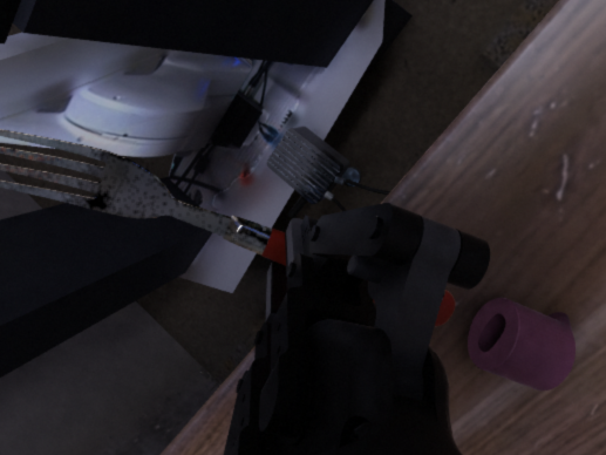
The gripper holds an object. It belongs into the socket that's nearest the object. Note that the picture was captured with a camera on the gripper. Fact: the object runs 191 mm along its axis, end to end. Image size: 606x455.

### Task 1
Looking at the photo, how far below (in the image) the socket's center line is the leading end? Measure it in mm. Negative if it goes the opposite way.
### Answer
-2
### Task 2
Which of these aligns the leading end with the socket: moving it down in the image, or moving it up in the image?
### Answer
down
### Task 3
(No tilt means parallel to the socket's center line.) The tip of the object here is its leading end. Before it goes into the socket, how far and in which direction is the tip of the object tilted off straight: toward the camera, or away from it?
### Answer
4° toward the camera
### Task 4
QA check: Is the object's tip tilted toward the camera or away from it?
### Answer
The tip is tilted 4° toward the camera.
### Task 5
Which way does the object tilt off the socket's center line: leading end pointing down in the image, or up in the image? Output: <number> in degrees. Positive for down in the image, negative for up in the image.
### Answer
-1
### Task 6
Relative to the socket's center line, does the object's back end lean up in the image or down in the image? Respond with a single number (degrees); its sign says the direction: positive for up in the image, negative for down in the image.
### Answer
-1
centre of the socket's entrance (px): x=491, y=332
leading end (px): x=450, y=312
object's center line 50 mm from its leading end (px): x=348, y=273
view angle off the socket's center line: 53°
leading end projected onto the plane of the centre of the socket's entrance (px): x=492, y=329
